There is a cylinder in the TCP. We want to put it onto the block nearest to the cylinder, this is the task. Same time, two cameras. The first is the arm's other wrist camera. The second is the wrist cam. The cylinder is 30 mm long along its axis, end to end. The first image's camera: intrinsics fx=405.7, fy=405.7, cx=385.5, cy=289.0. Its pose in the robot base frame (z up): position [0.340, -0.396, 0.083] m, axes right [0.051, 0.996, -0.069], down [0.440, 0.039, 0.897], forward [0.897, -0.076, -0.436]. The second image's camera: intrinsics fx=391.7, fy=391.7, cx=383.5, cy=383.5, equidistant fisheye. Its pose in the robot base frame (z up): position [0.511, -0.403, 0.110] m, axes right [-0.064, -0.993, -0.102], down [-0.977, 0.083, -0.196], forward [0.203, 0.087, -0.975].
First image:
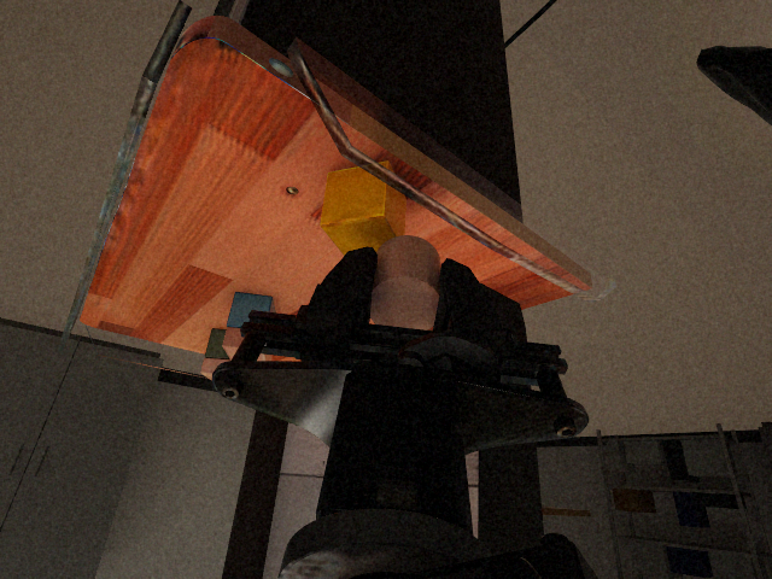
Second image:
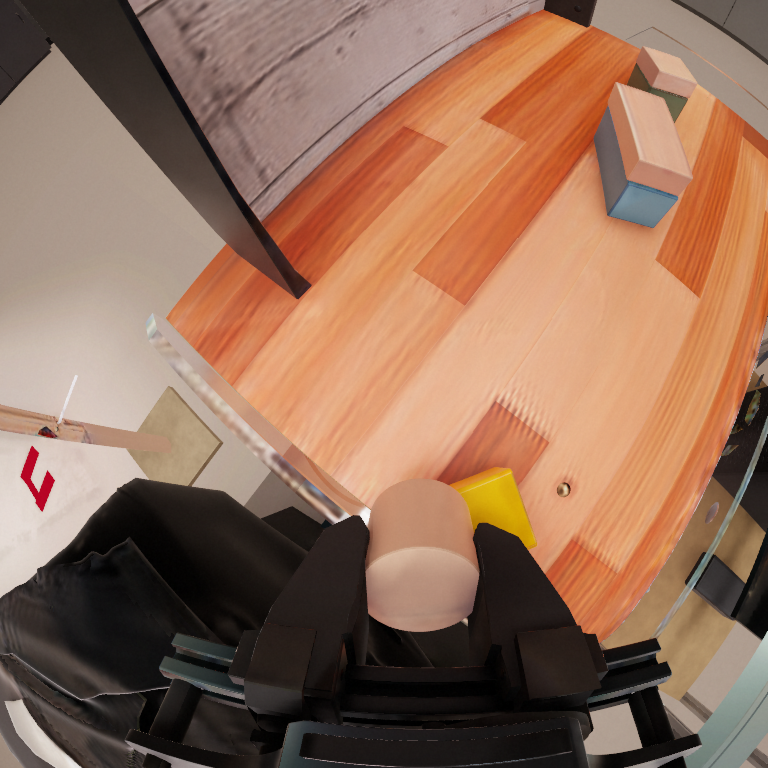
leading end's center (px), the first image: [407, 263]
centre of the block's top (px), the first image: [363, 239]
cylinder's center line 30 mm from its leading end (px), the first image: [404, 308]
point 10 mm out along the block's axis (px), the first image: [361, 259]
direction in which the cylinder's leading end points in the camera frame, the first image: [0.08, -0.60, 0.80]
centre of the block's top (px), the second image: [483, 525]
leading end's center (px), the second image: [419, 520]
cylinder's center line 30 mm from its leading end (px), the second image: [420, 594]
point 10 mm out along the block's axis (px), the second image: [488, 531]
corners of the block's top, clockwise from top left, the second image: [424, 501], [511, 467], [539, 546], [453, 581]
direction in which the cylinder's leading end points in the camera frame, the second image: [0.07, -0.27, 0.96]
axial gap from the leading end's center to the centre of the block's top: 8.8 mm
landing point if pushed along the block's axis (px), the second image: [420, 516]
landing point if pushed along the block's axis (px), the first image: [408, 246]

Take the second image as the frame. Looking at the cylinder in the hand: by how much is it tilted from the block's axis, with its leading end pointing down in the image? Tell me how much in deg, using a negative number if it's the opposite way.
-27

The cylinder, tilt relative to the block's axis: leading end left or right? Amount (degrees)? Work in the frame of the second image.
left, 1°

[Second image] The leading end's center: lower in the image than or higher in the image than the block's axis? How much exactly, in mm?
higher, 3.5 mm
